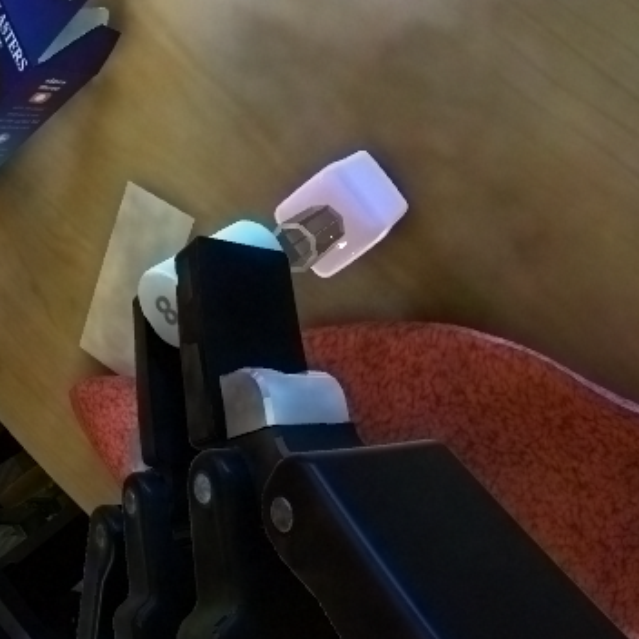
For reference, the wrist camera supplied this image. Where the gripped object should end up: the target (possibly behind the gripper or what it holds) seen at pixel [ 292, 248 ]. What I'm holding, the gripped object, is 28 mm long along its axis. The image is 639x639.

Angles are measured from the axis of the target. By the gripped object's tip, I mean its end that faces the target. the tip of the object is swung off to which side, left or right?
right
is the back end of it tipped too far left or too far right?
left
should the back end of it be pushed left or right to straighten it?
right
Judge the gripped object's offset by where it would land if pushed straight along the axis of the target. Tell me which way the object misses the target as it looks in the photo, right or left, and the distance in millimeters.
Left, 2 millimeters
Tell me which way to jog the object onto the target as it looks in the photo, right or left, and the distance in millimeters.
Right, 2 millimeters
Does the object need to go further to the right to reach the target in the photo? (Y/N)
Y
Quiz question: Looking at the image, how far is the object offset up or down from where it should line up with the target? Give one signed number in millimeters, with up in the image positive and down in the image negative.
+3 mm
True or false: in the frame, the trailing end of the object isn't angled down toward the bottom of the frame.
False
